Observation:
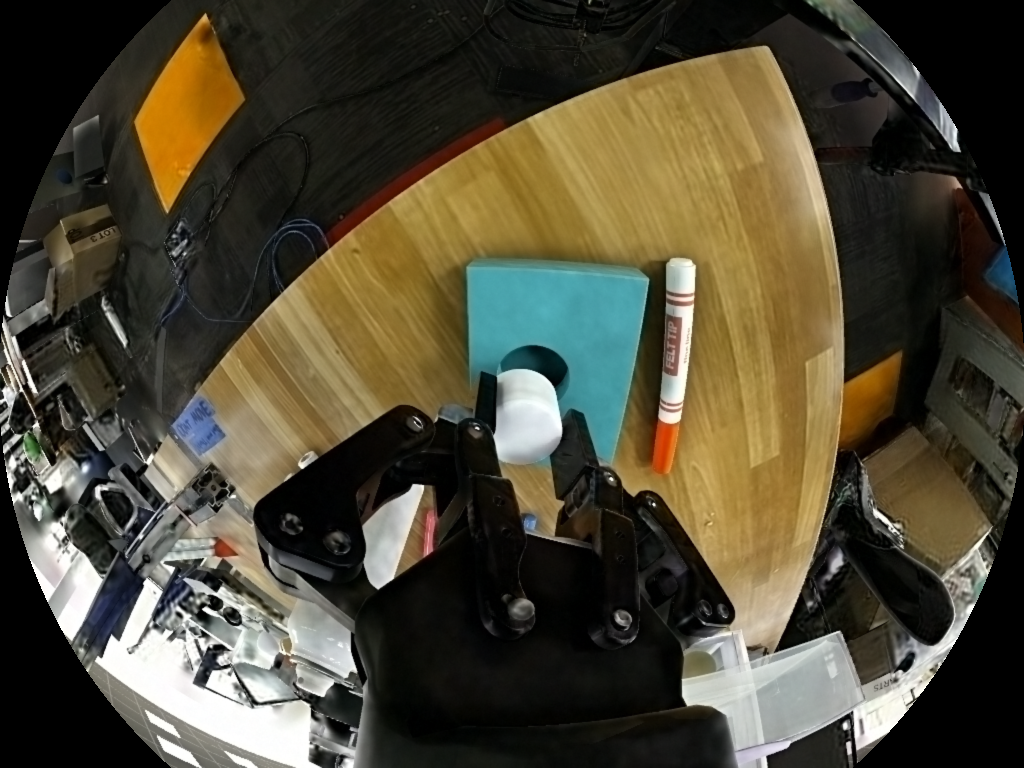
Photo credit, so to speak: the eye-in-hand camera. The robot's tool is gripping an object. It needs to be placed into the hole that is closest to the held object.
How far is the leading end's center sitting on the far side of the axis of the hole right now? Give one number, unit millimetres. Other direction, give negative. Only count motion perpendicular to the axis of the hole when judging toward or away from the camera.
3.7

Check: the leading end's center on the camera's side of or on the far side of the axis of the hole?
far side

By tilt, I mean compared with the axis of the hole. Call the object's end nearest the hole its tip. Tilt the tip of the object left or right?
Right

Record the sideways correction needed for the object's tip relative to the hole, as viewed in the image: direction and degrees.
Right, 6°

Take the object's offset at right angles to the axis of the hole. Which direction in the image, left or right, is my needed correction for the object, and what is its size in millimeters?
Right, 5.4 mm

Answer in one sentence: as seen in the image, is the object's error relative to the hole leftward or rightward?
Its error is leftward.
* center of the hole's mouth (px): [533, 378]
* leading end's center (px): [519, 401]
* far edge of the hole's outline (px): [529, 409]
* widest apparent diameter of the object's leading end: 74 px
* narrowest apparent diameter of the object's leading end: 61 px
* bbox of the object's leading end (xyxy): [482, 368, 556, 430]
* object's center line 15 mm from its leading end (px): [520, 420]
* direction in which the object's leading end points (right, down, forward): [-0.01, -0.51, 0.86]
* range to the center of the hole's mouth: 17.6 cm
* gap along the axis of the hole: 15.9 mm
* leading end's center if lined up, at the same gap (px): [531, 395]
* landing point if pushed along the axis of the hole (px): [521, 384]
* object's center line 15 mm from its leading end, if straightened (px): [517, 420]
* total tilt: 6°
